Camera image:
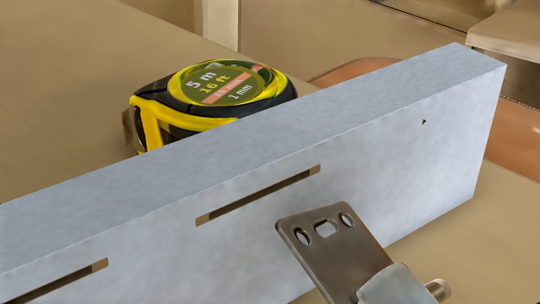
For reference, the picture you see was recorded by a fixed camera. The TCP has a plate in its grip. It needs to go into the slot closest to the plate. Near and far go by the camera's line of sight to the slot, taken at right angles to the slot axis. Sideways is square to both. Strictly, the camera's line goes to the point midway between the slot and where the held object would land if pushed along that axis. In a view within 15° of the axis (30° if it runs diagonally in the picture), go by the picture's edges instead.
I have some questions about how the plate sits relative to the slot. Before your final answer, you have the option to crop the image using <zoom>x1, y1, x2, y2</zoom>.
<zoom>120, 14, 410, 304</zoom>
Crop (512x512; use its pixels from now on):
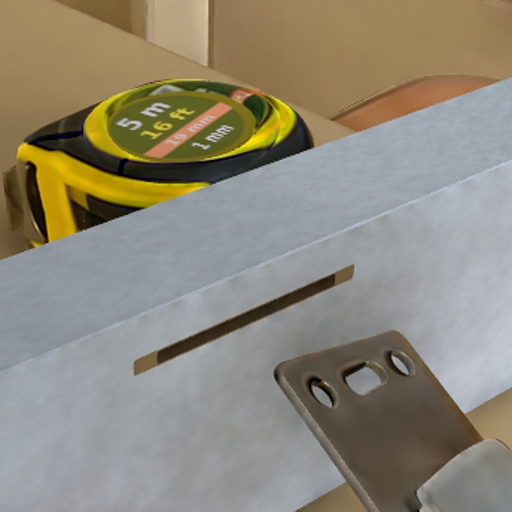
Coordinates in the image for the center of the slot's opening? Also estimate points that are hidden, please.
[250, 316]
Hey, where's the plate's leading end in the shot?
[335, 345]
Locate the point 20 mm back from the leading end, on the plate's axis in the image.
[408, 443]
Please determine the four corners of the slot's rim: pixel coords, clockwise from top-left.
[157, 351], [335, 273], [334, 285], [157, 364]
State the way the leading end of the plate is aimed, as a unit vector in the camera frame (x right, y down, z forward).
[-0.57, -0.76, 0.31]
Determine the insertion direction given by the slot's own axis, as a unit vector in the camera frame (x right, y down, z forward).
[-0.63, -0.45, 0.63]
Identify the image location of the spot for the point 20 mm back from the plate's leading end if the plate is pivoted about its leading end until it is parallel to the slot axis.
[421, 409]
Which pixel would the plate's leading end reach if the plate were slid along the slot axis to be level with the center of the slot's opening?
[268, 294]
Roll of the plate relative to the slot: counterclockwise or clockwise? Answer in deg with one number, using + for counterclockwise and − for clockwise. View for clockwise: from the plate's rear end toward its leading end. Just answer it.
-22
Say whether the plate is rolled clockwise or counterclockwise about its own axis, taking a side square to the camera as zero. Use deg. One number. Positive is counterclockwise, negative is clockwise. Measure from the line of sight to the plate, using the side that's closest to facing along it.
32
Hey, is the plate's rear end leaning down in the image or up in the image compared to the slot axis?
Down
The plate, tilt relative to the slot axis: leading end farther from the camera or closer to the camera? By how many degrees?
22° closer
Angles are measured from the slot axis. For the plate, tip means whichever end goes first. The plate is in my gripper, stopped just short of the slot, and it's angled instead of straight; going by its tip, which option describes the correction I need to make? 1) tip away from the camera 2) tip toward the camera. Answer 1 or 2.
1
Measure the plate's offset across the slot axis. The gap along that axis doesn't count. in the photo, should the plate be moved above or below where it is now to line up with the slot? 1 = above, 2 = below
2
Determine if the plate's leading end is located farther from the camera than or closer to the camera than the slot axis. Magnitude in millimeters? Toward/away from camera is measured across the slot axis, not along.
0 mm
